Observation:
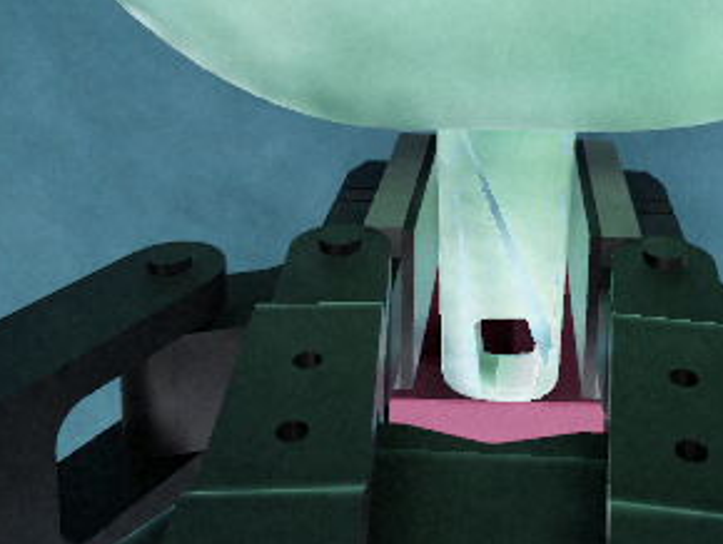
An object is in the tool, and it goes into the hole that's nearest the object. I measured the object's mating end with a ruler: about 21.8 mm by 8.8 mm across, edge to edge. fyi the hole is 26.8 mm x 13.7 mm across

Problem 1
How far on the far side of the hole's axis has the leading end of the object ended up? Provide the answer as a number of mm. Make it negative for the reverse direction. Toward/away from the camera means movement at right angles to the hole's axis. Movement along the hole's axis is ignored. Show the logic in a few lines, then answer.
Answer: Leading end at [501, 382], hole at [449, 335]
Gap along the axis ≈ 1.0 mm
Pushed straight in, it lands at [501, 386]
Its miss has a component of 50.0 px nearer to the camera
Scale that way ≈ 4.19 px/mm
Offset = 50.0 / 4.19 = 11.9 mm
=> -11.9
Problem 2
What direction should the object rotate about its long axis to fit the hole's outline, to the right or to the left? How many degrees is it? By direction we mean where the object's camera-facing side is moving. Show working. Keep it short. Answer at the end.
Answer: Across its leading end, its midline runs from [465, 381] to [537, 384]
Matched to the hole, that would run from [465, 382] to [537, 383]
So it's rolled about 1° to the left
=> right, 1 degree
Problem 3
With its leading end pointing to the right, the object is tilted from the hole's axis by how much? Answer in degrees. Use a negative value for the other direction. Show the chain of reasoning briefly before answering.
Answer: Leading end at [501, 382]
50 mm back along its center line: [506, 211]
If it were straight, that would be at [509, 181]
The difference has a component of 2.7 px to the left
At about 5.91 px/mm, that's 2.7 / 5.91 = 0.5 mm
Its rear end leans asin(0.5 / 50) = 1° that way, so its leading end points to the right
=> 1
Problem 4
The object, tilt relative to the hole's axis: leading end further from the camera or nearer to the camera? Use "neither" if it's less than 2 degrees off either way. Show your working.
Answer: If it were straight, the object would be seen about 39° from end-on
It's seen about 31° from end-on
Its rear end leans 39 - 31 = 8° nearer to the camera, so its leading end points further from the camera
=> further
